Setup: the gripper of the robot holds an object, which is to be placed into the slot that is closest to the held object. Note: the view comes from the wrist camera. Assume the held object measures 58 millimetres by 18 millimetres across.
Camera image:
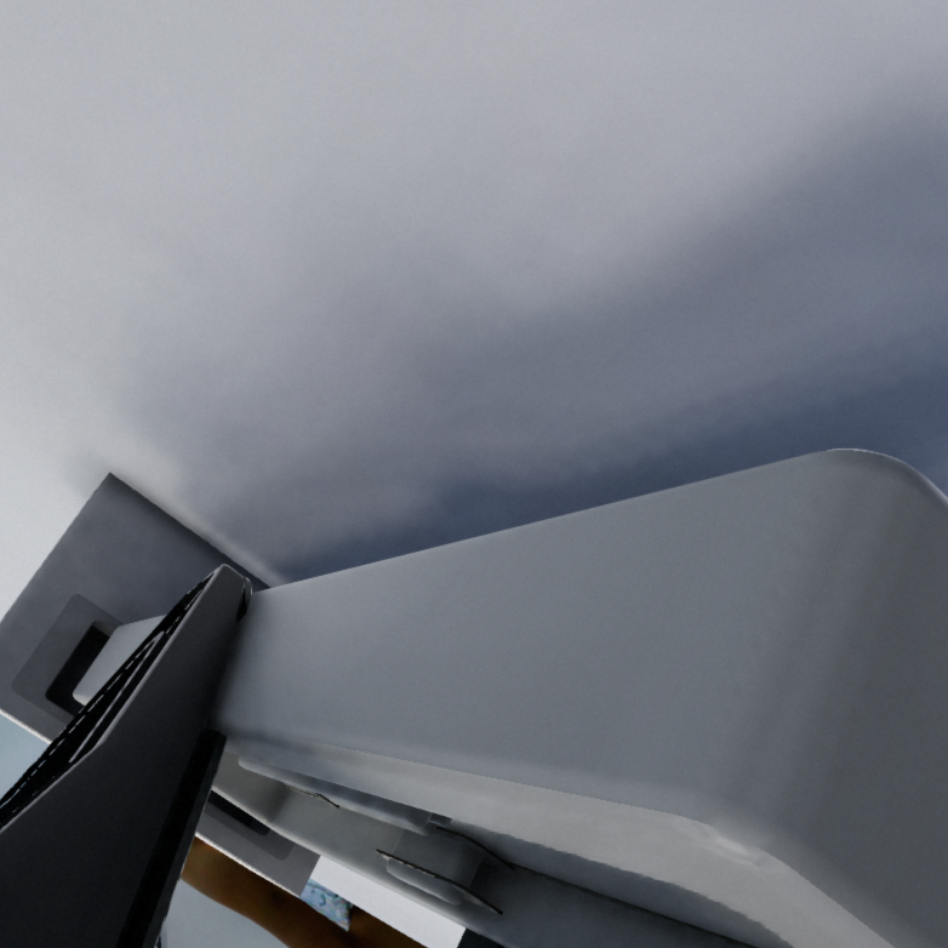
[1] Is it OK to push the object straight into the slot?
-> No. Move the object 3.0 mm toward the camera. Then slide it straight in.
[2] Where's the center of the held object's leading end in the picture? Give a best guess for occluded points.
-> (202, 732)
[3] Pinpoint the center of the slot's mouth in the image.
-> (181, 729)
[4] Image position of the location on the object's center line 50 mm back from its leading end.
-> (287, 754)
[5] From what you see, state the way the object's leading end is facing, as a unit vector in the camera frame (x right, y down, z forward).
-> [-0.35, 0.14, 0.93]
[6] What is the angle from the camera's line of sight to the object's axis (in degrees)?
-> 17 deg
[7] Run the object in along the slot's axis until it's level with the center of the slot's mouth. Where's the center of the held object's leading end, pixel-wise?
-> (194, 731)
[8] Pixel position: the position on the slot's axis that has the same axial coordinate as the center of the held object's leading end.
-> (189, 730)
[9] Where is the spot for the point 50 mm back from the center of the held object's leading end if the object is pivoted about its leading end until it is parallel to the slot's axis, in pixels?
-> (290, 746)
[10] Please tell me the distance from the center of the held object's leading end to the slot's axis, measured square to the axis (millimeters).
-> 3.0 mm
